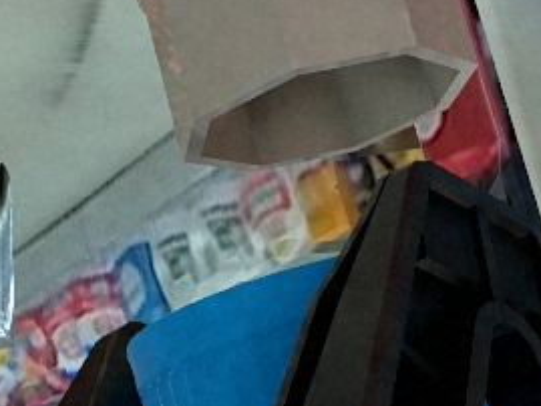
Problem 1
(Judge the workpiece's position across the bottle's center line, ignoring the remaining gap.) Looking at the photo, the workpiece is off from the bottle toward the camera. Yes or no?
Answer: Yes

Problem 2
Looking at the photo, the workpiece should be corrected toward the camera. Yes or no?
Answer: No

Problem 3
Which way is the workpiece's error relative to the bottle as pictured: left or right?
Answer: Left

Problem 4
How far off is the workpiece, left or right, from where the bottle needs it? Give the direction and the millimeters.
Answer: 4.6 mm left
